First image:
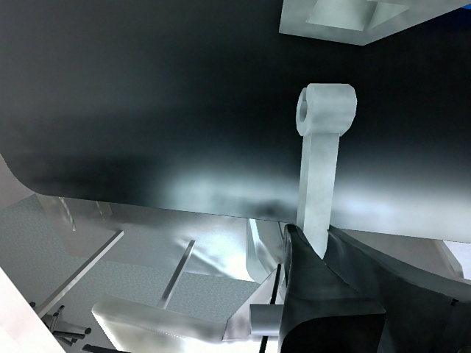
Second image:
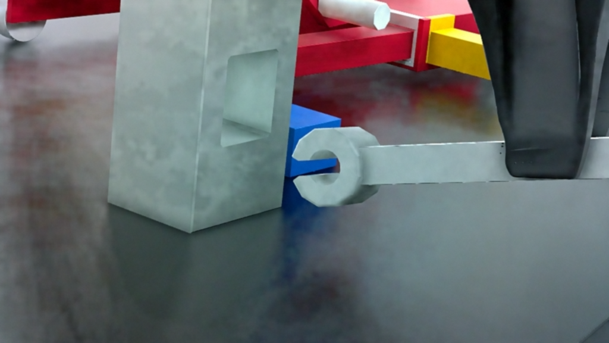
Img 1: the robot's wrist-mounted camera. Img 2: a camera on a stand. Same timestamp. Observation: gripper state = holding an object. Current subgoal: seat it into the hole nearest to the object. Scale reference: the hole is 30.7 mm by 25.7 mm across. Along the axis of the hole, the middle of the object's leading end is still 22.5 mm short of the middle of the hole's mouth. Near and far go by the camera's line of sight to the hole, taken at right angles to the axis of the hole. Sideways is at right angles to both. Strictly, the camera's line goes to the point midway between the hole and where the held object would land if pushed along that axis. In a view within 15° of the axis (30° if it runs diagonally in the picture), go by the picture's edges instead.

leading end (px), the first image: (325, 85)
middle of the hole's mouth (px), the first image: (347, 16)
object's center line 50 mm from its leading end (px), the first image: (315, 183)
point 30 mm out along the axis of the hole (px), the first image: (318, 103)
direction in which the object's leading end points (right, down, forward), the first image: [0.01, -0.98, -0.20]
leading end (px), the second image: (306, 167)
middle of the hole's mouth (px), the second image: (249, 97)
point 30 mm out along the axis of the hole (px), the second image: (320, 118)
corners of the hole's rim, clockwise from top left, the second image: (228, 56), (279, 48), (270, 136), (220, 147)
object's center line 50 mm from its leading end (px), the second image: (446, 162)
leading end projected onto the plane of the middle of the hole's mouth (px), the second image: (254, 150)
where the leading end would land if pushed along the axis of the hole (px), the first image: (343, 30)
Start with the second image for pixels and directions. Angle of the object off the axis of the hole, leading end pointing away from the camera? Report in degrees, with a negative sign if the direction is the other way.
-5
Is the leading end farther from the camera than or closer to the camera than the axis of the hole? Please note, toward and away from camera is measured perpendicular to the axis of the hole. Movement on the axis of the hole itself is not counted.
farther
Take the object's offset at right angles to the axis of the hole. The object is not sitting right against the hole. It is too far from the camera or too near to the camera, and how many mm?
Too far from the camera, by 10.8 mm.
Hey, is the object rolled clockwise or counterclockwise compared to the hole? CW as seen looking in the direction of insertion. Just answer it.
clockwise
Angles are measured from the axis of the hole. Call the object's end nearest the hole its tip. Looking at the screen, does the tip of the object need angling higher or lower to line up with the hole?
Higher
